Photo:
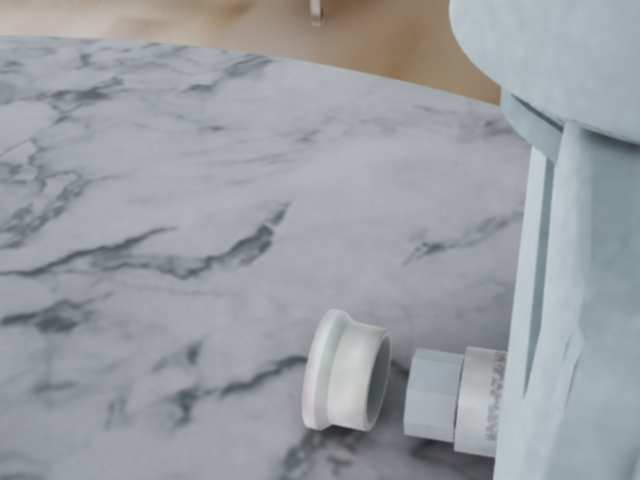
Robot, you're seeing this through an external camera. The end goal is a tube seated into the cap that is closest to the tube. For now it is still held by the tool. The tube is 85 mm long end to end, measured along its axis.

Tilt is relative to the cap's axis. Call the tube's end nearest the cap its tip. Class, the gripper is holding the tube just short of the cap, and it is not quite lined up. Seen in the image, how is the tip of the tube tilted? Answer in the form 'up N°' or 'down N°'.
down 4°
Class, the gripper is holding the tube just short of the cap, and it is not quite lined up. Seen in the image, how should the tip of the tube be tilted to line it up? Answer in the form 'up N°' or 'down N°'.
up 4°
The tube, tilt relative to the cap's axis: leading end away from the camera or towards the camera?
towards
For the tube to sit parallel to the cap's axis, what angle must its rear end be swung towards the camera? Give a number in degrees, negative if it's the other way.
3
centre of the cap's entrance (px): (378, 380)
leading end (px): (410, 390)
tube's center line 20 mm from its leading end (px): (483, 401)
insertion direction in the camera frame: [-0.95, -0.17, 0.26]
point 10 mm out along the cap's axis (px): (413, 387)
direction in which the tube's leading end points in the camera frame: [-0.97, -0.12, 0.20]
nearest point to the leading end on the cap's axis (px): (410, 386)
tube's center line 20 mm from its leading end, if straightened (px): (482, 406)
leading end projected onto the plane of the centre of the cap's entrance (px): (378, 384)
